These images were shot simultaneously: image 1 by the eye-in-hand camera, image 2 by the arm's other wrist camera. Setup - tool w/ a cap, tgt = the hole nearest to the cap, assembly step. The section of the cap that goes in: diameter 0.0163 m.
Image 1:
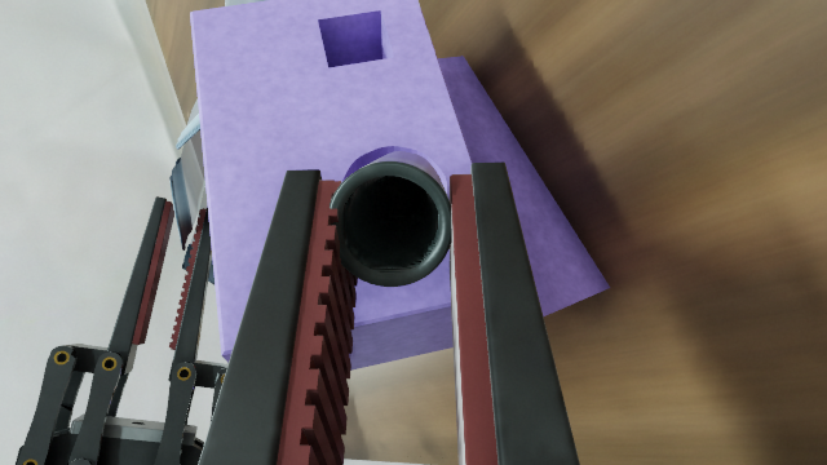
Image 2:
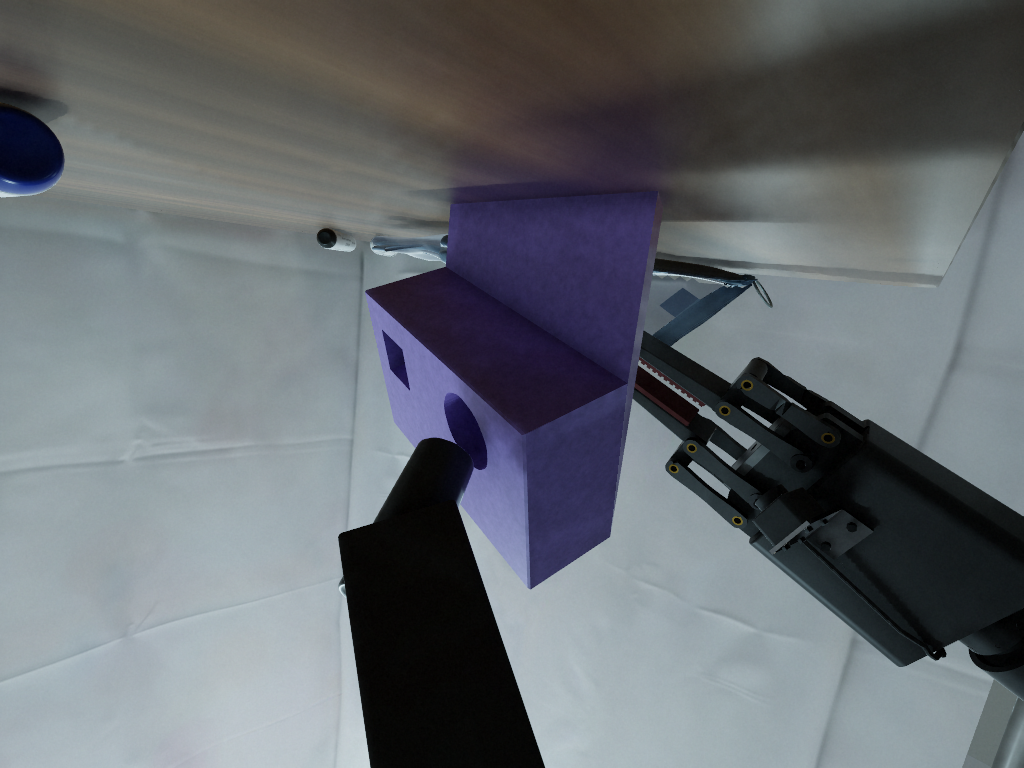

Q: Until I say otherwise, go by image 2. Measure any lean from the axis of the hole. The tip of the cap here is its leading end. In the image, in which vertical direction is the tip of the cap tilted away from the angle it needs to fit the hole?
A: Up
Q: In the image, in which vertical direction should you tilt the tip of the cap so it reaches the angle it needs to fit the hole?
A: Down
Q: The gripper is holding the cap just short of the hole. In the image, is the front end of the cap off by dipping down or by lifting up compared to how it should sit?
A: up
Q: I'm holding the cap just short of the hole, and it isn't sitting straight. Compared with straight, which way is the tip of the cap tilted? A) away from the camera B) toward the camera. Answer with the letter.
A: A
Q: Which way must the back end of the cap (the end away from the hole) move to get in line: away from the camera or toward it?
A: Away from the camera
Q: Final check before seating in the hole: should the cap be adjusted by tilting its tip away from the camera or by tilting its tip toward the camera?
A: It should be adjusted by tilting its tip 21° toward the camera.
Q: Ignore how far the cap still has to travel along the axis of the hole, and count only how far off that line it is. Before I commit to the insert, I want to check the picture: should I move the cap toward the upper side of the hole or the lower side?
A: Move it toward the upper side in the picture.
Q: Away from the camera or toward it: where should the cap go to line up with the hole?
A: Away from it
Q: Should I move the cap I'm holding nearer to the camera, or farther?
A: I should move it farther.
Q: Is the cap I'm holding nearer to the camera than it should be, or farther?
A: It's nearer than it should be.
